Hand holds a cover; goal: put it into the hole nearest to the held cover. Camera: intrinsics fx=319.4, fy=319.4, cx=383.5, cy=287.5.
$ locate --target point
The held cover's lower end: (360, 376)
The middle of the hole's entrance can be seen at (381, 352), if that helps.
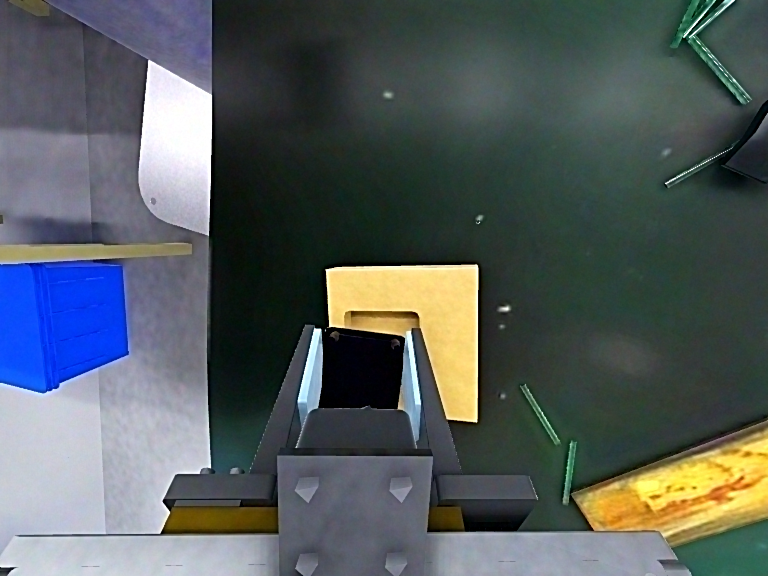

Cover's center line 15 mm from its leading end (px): (358, 384)
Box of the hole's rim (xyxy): [343, 310, 421, 395]
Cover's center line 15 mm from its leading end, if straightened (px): (349, 390)
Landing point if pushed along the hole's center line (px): (375, 356)
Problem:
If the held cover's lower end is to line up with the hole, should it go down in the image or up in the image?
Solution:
Up
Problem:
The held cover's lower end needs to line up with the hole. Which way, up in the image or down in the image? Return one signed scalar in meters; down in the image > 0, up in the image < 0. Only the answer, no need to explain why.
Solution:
-0.003
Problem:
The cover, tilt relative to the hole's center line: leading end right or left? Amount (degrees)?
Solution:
Left, 16.3 deg
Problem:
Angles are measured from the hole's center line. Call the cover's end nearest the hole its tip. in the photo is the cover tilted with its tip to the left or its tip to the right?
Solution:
left
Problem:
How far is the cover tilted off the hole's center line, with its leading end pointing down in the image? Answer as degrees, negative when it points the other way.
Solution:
9.8
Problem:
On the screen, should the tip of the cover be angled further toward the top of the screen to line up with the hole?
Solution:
Yes
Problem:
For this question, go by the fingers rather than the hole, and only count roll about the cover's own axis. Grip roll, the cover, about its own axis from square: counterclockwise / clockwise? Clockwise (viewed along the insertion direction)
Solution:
Clockwise
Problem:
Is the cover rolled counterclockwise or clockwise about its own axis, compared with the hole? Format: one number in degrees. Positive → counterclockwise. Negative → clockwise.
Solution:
-8.9
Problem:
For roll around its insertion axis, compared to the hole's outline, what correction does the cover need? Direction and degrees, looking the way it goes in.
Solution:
Counterclockwise 8.9°
